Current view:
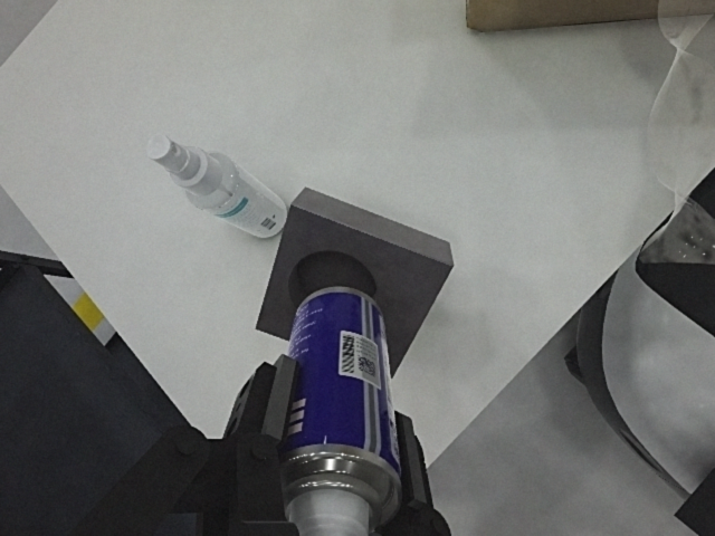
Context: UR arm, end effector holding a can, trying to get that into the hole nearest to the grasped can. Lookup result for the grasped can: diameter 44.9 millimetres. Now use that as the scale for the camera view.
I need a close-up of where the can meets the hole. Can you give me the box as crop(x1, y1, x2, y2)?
crop(160, 96, 600, 536)
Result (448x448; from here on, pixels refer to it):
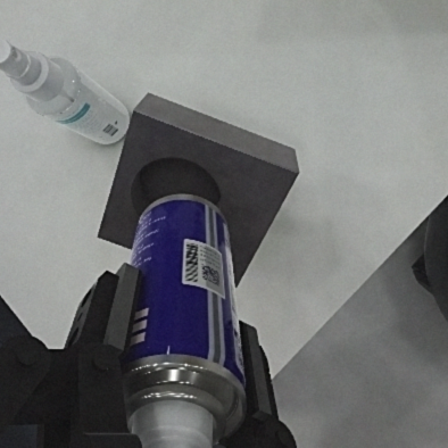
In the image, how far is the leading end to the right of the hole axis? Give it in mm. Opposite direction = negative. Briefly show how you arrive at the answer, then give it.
Leading end at [182, 231], hole at [175, 198]
Gap along the axis ≈ 23.3 mm
Pushed straight in, it lands at [189, 206]
Its miss has a component of 16.1 px right
Scale that way ≈ 1.84 px/mm
Offset = 16.1 / 1.84 = 8.8 mm
Answer: 8.8
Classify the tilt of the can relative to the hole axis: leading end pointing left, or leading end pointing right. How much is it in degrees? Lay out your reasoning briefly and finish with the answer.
Leading end at [182, 231]
50 mm back along its center line: [178, 309]
If it were straight, that would be at [161, 306]
The difference has a component of 16.9 px right
At about 2.59 px/mm, that's 16.9 / 2.59 = 6.5 mm
Its rear end leans asin(6.5 / 50) = 7° that way, so its leading end points left
Answer: 7 deg left
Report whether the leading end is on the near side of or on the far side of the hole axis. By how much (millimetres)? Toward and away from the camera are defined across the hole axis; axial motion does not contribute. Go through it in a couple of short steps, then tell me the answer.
Leading end at [182, 231], hole at [175, 198]
Gap along the axis ≈ 23.3 mm
Pushed straight in, it lands at [189, 206]
Its miss has a component of 3.3 px to the far side
Scale that way ≈ 1.56 px/mm
Offset = 3.3 / 1.56 = 2.1 mm
Answer: 2.1 mm to the far side
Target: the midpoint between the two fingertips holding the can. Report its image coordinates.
[178, 319]
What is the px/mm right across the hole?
1.8
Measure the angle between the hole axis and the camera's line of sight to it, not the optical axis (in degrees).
32
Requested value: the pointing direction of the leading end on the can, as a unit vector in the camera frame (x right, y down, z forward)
[-0.01, -0.48, 0.88]
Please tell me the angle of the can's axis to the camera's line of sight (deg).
37
